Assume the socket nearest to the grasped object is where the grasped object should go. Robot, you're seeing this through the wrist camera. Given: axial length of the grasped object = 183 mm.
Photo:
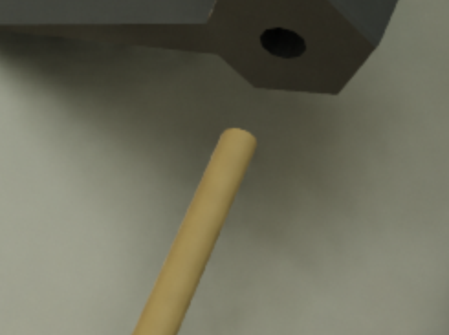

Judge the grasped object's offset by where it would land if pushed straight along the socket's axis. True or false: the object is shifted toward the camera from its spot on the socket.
False

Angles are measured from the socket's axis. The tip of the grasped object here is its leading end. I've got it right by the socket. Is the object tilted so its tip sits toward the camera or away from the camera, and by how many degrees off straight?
Tip away from the camera, 5°
